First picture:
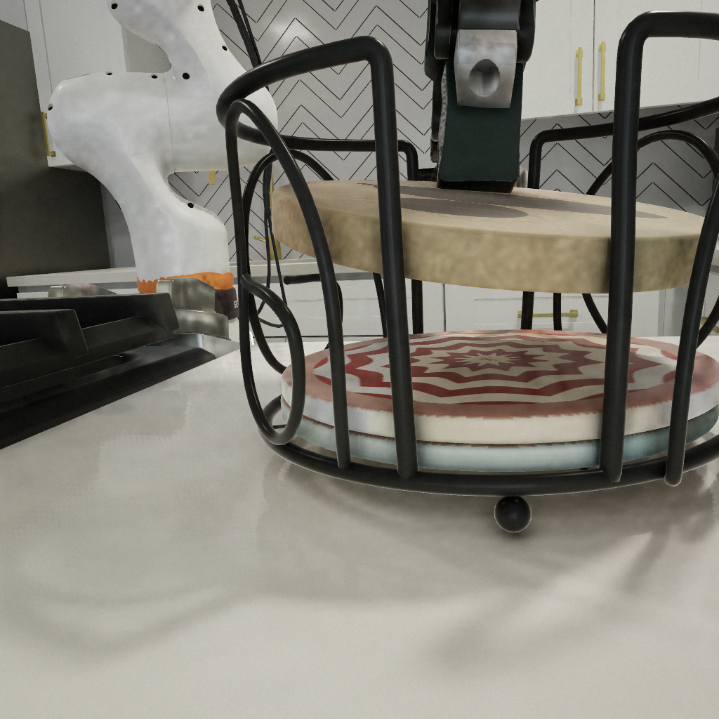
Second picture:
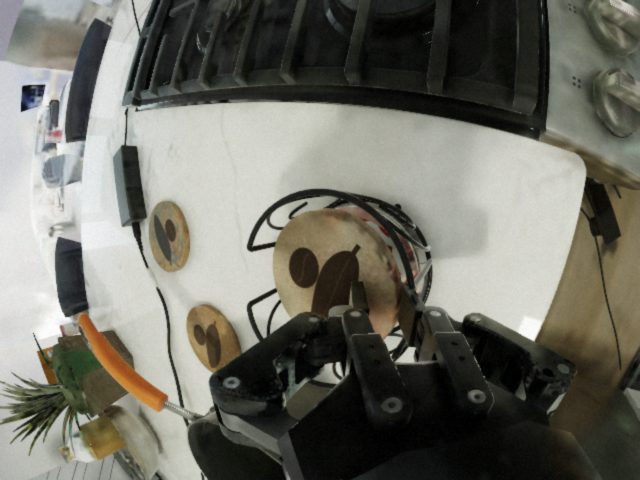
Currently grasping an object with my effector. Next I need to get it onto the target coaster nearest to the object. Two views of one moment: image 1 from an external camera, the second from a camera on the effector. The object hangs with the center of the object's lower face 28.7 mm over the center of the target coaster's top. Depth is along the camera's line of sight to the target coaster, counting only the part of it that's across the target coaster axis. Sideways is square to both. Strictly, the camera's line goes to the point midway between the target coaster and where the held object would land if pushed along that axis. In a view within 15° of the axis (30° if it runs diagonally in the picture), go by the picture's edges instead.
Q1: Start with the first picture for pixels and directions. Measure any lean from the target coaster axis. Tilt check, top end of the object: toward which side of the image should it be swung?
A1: Left
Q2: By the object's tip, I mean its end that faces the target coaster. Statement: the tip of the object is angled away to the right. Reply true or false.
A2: false
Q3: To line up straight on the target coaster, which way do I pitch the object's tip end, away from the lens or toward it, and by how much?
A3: Toward the lens, 8°
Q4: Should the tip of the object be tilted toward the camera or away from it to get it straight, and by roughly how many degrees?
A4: Toward the camera, 8°
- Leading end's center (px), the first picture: (481, 241)
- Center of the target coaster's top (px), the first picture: (488, 359)
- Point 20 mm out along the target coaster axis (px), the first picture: (486, 277)
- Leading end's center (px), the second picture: (333, 282)
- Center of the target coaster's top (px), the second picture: (350, 274)
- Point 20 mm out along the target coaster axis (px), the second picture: (339, 280)
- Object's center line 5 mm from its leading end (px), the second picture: (329, 284)
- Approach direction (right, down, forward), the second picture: [0.48, -0.12, 0.87]
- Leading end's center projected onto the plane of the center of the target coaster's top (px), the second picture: (350, 272)
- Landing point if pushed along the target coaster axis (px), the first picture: (483, 359)
